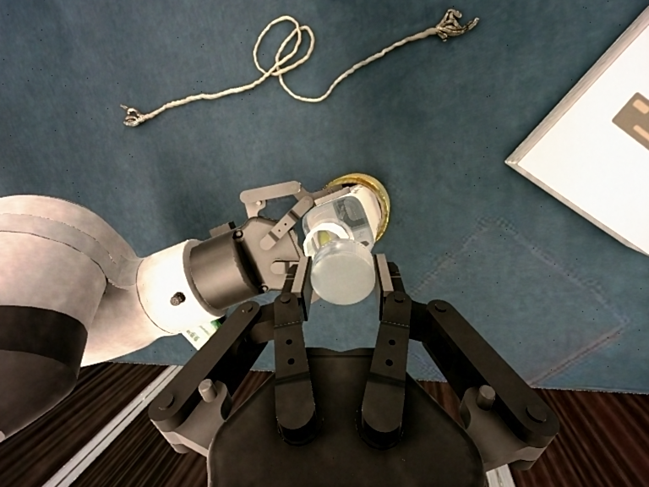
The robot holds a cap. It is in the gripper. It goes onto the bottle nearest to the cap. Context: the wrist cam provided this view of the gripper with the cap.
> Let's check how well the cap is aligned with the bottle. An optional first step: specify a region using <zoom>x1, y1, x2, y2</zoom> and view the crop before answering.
<zoom>230, 160, 420, 350</zoom>
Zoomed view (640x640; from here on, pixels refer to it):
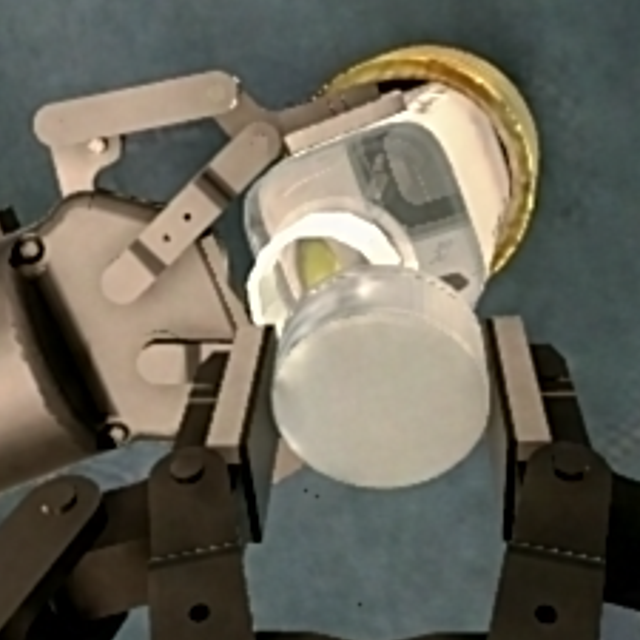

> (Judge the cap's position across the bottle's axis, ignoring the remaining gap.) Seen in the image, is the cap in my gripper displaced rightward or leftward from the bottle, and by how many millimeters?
Rightward, 19.5 mm

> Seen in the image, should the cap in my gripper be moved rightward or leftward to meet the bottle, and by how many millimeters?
Leftward, 19.5 mm

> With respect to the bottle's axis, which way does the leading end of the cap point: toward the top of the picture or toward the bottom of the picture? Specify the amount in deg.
10 degrees up

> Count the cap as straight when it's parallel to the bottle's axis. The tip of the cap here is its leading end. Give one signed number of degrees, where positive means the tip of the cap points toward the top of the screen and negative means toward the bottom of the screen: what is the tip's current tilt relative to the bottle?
10

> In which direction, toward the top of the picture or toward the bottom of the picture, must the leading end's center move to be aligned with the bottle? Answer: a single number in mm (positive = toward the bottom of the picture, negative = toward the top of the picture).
-0.3

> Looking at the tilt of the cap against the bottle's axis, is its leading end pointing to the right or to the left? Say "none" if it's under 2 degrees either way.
left

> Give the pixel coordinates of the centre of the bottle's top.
[319, 300]

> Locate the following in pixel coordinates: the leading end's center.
[380, 353]

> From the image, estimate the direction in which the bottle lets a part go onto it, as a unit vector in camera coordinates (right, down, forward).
[0.26, -0.31, 0.92]

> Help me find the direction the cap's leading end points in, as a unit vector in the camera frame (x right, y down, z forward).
[0.08, -0.47, 0.88]

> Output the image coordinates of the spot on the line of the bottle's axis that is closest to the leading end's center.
[287, 342]

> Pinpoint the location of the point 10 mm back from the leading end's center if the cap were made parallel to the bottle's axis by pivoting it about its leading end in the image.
[370, 373]

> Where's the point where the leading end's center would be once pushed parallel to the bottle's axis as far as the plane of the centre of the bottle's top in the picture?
[403, 308]
